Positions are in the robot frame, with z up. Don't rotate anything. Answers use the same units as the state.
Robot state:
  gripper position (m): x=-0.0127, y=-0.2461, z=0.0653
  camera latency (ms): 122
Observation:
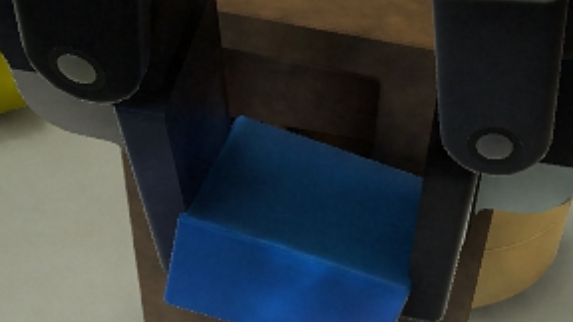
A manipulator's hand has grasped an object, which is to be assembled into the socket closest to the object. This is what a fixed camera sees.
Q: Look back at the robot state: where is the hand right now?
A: x=-0.0127, y=-0.2461, z=0.0653
